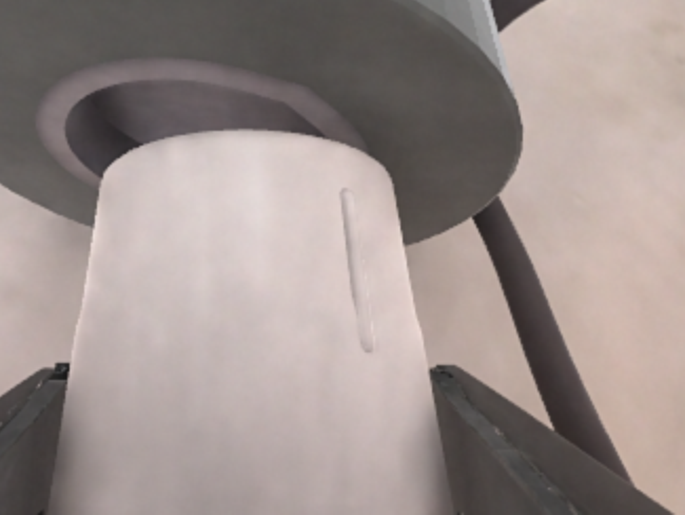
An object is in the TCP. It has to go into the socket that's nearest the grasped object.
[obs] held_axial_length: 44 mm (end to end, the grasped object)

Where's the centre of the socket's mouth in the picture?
[199, 159]
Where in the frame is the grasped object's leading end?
[245, 186]
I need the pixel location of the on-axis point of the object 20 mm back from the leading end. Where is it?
[246, 347]
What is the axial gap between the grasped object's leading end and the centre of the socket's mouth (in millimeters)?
5
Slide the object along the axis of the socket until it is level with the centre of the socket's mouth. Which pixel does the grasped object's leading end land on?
[248, 156]
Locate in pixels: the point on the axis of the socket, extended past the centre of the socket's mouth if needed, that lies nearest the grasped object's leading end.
[194, 189]
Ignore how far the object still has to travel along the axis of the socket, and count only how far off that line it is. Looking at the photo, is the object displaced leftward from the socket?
No
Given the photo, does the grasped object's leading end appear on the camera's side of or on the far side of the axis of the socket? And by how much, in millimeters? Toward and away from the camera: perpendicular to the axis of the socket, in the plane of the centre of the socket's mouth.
4 mm to the camera's side
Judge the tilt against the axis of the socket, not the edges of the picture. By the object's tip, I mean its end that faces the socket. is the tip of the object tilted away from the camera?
no
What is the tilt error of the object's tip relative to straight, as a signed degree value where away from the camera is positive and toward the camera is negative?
-5°
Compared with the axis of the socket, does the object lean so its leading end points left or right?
left
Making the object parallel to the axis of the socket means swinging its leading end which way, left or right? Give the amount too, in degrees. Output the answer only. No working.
7° right
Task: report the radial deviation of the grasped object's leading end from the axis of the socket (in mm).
8
